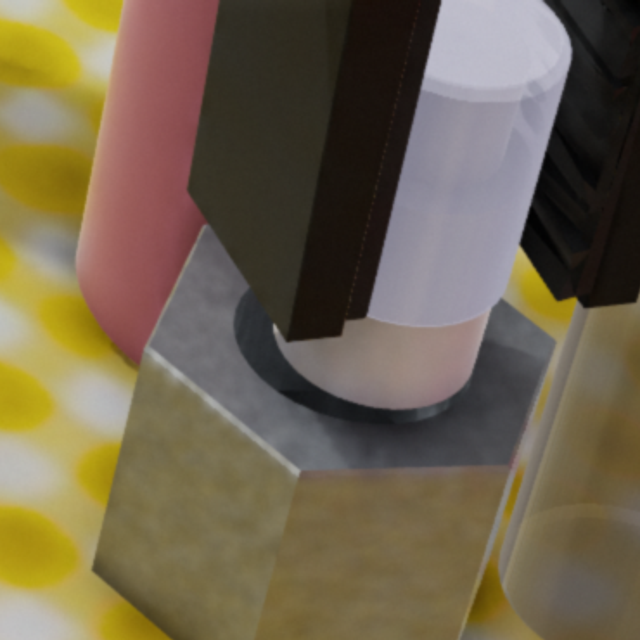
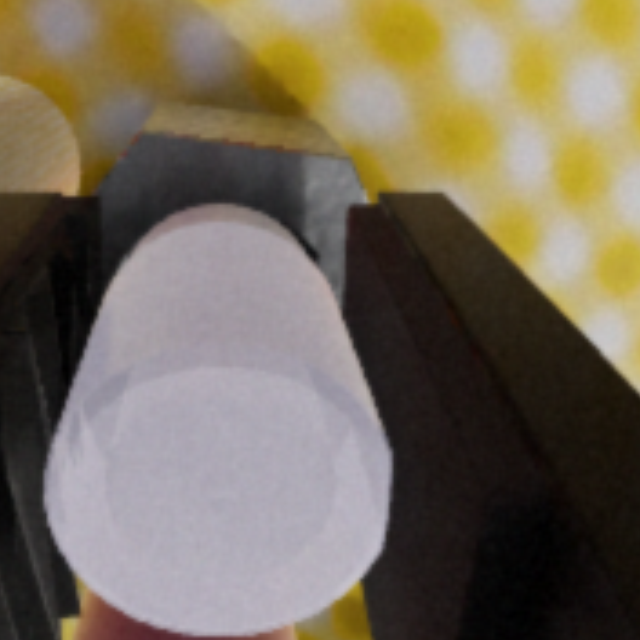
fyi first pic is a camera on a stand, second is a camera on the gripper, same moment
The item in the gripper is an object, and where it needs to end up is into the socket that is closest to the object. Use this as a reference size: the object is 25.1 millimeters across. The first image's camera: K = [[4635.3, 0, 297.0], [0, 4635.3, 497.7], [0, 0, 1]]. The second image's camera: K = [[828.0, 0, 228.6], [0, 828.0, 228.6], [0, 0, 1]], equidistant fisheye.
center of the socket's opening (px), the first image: (354, 342)
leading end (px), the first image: (374, 340)
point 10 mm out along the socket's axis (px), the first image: (373, 274)
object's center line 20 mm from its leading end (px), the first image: (412, 203)
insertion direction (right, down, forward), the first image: [-0.20, 0.73, 0.65]
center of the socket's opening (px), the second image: (222, 317)
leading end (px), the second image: (219, 300)
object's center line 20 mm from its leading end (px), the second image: (219, 368)
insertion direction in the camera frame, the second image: [-0.01, -0.25, 0.97]
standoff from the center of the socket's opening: 3 mm
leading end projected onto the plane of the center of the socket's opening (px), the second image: (219, 292)
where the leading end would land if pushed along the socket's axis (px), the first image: (368, 360)
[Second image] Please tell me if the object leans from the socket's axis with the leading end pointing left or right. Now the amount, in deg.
0°
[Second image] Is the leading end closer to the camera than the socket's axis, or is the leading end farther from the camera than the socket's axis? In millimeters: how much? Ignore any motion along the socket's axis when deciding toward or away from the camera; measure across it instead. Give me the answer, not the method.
3 mm closer
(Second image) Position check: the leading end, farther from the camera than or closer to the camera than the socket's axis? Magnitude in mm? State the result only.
3 mm closer
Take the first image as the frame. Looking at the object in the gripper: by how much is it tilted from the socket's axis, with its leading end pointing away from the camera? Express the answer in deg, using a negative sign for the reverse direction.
1
